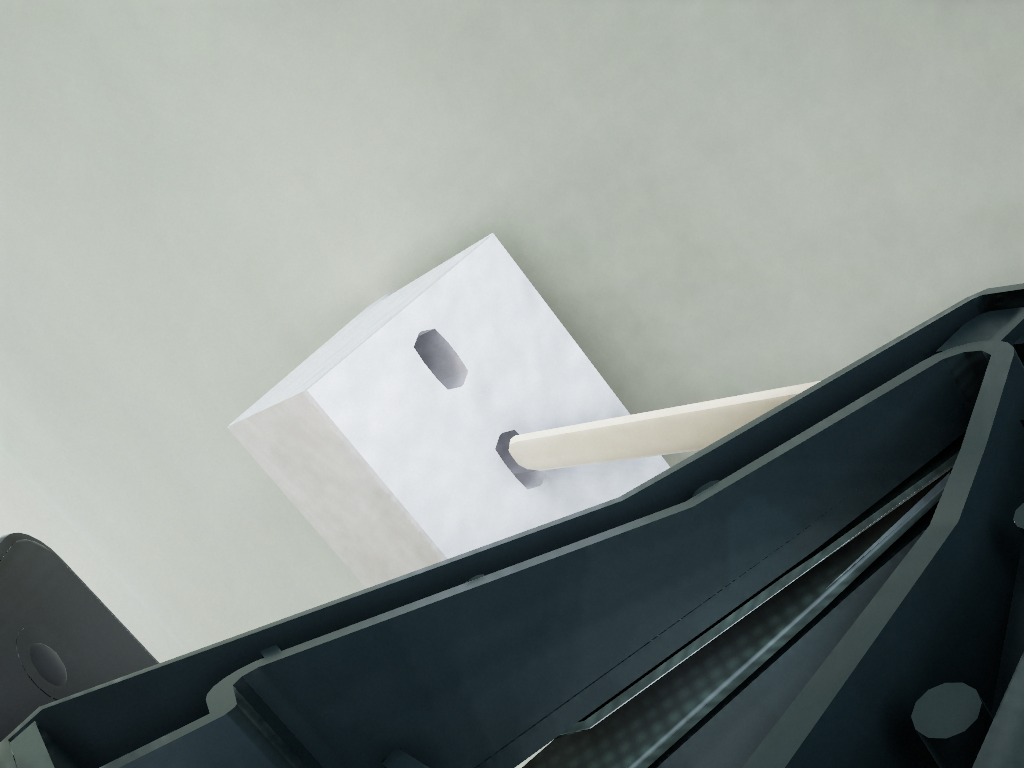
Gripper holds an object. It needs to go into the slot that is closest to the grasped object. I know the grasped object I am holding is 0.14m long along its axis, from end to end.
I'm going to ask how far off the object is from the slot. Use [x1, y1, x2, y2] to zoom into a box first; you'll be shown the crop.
[410, 330, 670, 590]
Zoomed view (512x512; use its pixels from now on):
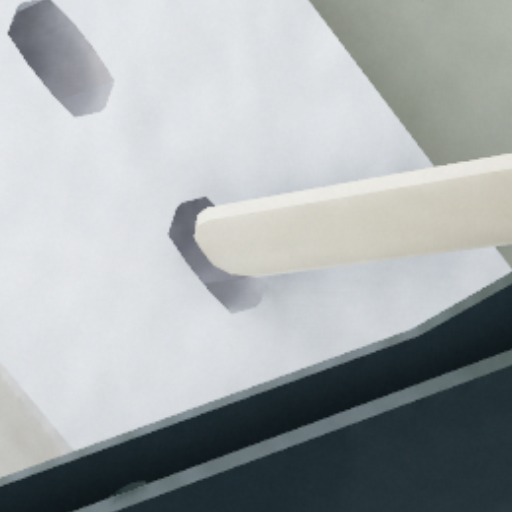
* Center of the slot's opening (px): [219, 254]
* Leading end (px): [205, 246]
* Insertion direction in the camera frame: [-0.45, 0.13, 0.88]
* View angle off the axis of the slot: 28°
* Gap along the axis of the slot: 2 mm

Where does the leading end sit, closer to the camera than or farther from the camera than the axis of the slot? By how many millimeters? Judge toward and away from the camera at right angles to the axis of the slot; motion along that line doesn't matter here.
2 mm closer

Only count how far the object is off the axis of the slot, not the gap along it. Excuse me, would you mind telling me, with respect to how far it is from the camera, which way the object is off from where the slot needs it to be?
Too near the camera

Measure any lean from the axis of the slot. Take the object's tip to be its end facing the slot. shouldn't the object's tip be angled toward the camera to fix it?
no

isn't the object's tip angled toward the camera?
yes

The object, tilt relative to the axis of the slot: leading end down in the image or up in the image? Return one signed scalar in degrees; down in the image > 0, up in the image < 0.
0
